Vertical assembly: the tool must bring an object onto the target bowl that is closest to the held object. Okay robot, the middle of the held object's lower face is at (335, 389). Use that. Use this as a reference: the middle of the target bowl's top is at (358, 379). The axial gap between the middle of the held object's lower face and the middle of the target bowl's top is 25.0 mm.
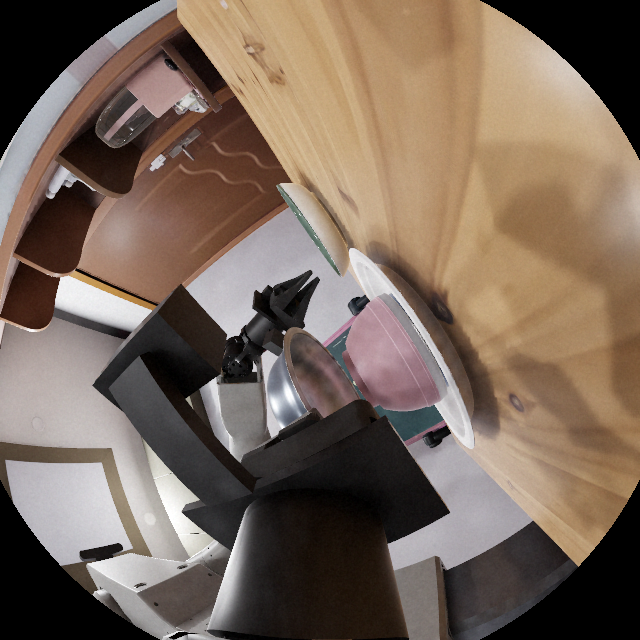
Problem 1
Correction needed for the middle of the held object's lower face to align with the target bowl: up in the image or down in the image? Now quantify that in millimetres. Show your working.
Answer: Leading end at (335, 389), target bowl at (358, 379)
Gap along the axis ≈ 25.0 mm
Pushed straight on, it lands at (356, 377)
Its miss has a component of 3.3 px up in the image
Scale that way ≈ 0.97 px/mm
Offset = 3.3 / 0.97 = 3.4 mm
Answer: Down, 3.4 mm
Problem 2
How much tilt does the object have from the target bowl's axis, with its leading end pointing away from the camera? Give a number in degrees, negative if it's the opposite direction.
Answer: -5
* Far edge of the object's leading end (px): (351, 380)
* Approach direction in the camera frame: [0.83, -0.53, -0.14]
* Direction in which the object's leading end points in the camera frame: [0.80, -0.56, -0.21]
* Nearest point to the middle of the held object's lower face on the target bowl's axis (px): (338, 391)
